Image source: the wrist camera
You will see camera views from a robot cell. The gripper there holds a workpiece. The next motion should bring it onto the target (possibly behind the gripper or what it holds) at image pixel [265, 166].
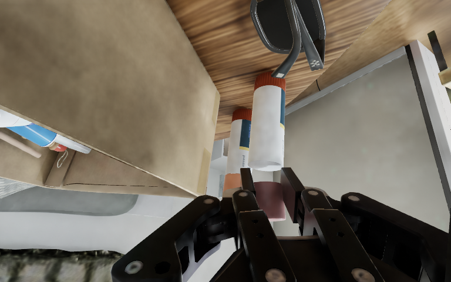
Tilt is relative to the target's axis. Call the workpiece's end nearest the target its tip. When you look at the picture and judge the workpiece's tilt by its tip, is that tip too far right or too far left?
The tip is too far left.
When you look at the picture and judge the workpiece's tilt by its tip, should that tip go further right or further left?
The tip should go further right.
